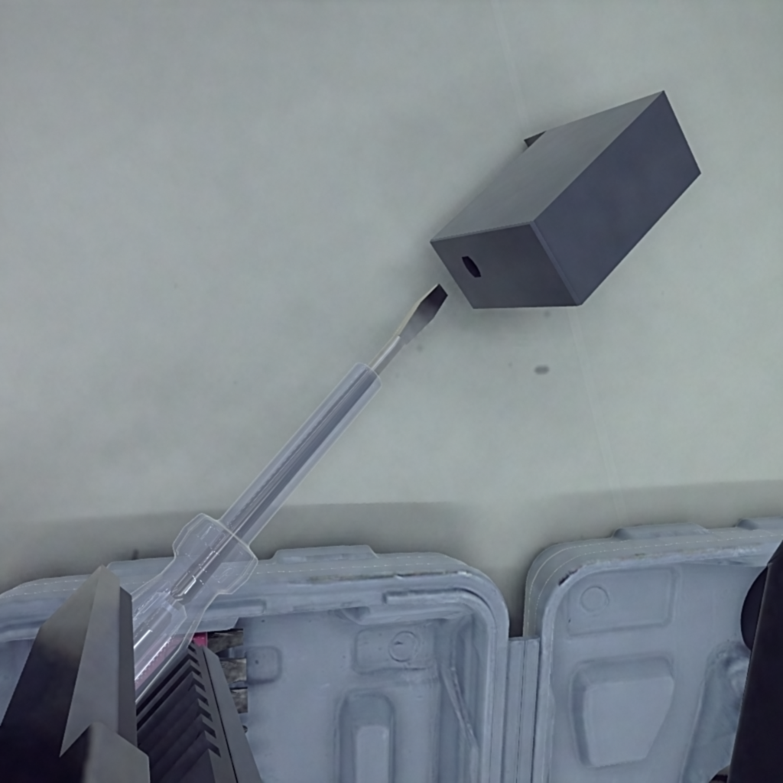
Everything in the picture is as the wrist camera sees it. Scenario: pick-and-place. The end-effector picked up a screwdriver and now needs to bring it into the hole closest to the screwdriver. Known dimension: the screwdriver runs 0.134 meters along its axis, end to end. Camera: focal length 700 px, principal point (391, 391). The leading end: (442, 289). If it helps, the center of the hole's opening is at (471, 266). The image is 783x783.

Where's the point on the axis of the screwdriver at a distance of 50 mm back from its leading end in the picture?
(271, 489)
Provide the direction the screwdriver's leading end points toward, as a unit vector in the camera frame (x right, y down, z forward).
[0.60, -0.72, 0.35]
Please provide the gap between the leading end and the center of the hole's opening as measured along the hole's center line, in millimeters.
6.5 mm
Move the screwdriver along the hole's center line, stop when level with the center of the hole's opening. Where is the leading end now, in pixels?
(464, 268)
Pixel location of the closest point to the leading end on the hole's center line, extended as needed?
(449, 288)
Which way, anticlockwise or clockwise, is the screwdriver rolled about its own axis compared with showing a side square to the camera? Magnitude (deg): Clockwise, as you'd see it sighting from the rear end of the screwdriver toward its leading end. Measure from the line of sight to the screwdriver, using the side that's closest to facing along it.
clockwise, 24 deg
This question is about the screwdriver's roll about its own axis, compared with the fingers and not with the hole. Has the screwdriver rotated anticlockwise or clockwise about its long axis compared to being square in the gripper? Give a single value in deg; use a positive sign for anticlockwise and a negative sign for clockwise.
-8
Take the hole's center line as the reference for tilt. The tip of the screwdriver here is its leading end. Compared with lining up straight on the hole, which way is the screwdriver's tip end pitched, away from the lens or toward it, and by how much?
Away from the lens, 2°
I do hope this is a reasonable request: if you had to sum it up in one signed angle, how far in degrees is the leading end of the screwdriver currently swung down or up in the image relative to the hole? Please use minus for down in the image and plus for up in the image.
+4°
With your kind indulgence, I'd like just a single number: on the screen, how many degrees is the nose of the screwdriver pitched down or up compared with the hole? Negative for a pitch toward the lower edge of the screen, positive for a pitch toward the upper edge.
+4°
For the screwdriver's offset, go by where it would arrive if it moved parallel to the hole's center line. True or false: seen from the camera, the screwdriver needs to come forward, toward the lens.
True
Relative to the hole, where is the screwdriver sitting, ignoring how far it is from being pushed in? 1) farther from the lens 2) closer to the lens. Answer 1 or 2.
1
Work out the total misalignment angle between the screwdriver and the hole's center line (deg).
5 deg
